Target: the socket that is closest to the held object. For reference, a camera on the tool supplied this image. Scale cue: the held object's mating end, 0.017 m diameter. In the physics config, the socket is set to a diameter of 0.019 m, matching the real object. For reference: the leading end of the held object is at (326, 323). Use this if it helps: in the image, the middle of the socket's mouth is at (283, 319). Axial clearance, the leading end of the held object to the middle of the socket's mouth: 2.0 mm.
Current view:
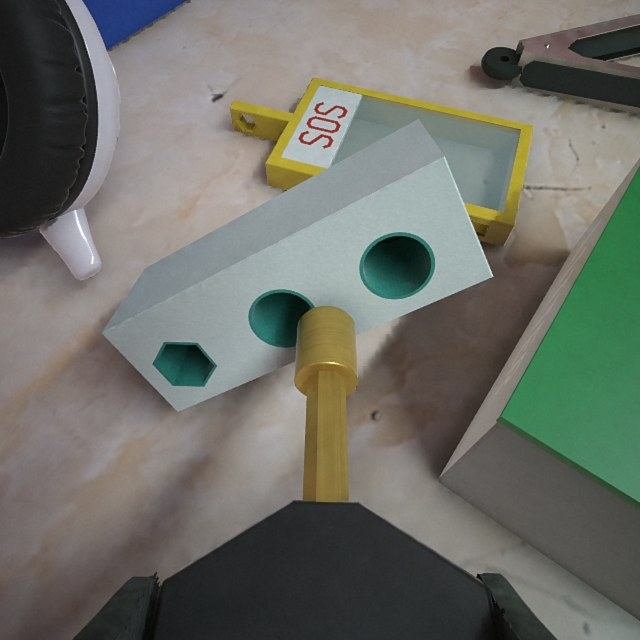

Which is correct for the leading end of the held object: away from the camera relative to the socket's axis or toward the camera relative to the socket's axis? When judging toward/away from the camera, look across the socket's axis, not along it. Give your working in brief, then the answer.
Leading end at (326, 323), socket at (283, 319)
Gap along the axis ≈ 2.0 mm
Pushed straight in, it lands at (326, 319)
Its miss has a component of 3.6 px toward the camera
Scale that way ≈ 2.77 px/mm
Offset = 3.6 / 2.77 = 1.3 mm
Answer: Toward
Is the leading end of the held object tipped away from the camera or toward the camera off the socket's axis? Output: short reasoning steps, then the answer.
If it were straight, the held object would be seen about 34° from end-on
It's seen about 46° from end-on
Its back end leans 46 - 34 = 12° away from the camera, so its leading end points toward the camera
Answer: Toward
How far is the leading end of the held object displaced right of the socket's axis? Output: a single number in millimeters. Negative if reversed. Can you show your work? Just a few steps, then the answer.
Leading end at (326, 323), socket at (283, 319)
Gap along the axis ≈ 2.0 mm
Pushed straight in, it lands at (326, 319)
Its miss has a component of 43.0 px right
Scale that way ≈ 3.33 px/mm
Offset = 43.0 / 3.33 = 12.9 mm
Answer: 12.9
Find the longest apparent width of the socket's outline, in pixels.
63 px
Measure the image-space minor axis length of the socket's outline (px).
52 px
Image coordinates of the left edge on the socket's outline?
(251, 317)
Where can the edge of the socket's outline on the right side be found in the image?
(314, 322)
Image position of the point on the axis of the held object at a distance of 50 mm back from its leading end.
(325, 483)
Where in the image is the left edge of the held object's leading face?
(298, 321)
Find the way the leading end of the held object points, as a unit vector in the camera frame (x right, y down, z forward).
[0.01, -0.72, 0.70]
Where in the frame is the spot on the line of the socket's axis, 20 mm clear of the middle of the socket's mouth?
(277, 361)
